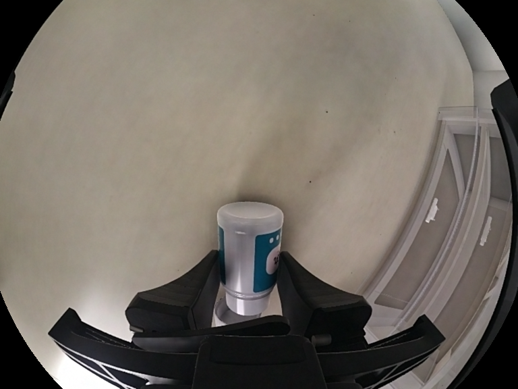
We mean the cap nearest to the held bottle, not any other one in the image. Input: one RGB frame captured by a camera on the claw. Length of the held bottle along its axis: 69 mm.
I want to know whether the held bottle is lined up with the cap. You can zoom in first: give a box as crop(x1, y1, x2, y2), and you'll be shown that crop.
crop(130, 120, 340, 330)
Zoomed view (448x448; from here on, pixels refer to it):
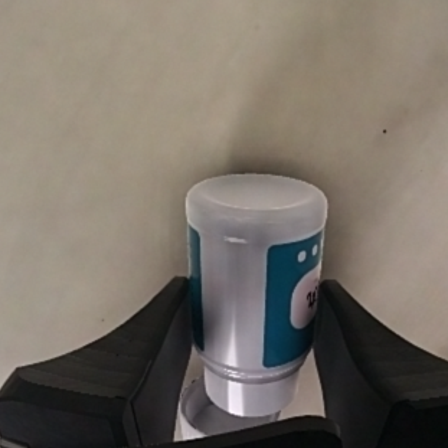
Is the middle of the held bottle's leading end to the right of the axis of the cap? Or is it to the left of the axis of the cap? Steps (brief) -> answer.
Leading end at [251, 383], cap at [230, 402]
Gap along the axis ≈ 9.9 mm
Pushed straight in, it lands at [251, 402]
Its miss has a component of 20.6 px to the right
Scale that way ≈ 2.89 px/mm
Offset = 20.6 / 2.89 = 7.1 mm
Answer: Right
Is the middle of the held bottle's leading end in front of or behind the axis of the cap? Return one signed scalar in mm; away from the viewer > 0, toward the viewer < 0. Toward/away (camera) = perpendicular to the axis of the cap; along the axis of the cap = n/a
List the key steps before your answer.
Leading end at [251, 383], cap at [230, 402]
Gap along the axis ≈ 9.9 mm
Pushed straight in, it lands at [251, 402]
Its miss has a component of 0.1 px away from the viewer
Scale that way ≈ 1.97 px/mm
Offset = 0.1 / 1.97 = 0.1 mm
Answer: 0.1
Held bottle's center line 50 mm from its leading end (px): [254, 253]
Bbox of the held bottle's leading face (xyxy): [205, 355, 298, 416]
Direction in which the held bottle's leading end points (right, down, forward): [-0.04, 0.98, 0.21]
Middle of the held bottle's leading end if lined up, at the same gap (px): [230, 383]
